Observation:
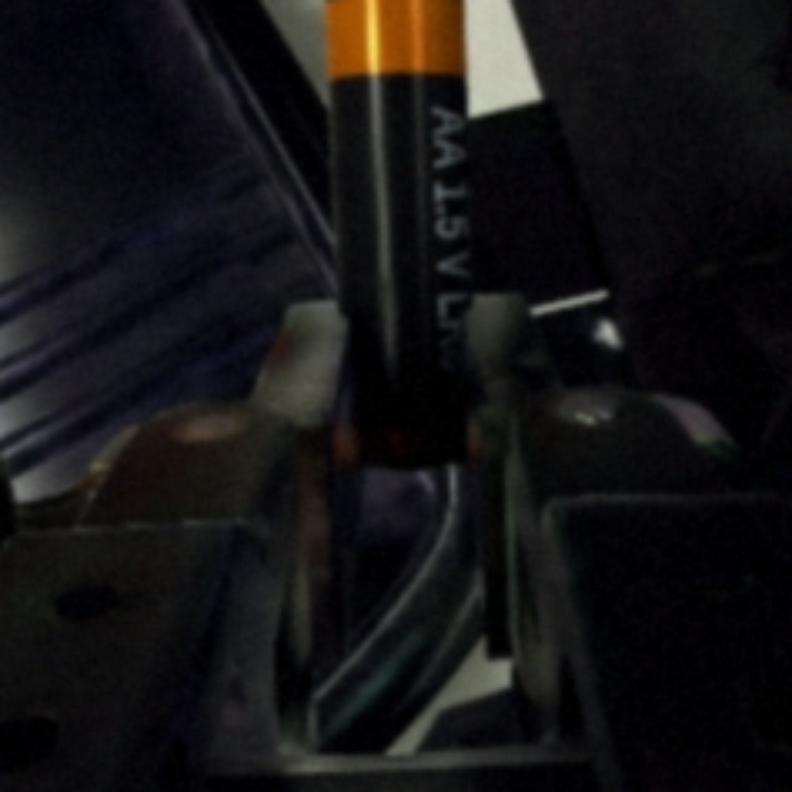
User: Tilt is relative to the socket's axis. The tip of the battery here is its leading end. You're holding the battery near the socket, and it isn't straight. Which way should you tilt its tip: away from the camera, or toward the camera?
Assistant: away
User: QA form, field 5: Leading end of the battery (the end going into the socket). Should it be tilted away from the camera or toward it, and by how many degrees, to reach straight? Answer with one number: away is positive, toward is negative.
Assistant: 2°
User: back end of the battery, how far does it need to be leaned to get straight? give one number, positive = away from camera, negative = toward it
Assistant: -2°
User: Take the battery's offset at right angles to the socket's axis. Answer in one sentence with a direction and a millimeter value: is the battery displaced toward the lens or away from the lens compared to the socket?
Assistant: It is displaced 2.2 mm away from the lens.
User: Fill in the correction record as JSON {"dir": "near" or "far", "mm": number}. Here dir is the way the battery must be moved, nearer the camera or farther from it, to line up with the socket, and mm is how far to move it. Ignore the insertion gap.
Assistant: {"dir": "near", "mm": 2.2}
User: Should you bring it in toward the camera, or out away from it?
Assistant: In toward the camera
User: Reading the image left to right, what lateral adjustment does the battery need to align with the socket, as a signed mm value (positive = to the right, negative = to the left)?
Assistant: +2.1 mm
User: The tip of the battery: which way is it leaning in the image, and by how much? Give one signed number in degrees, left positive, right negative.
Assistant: 16°
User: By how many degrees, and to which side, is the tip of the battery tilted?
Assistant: 16° to the left
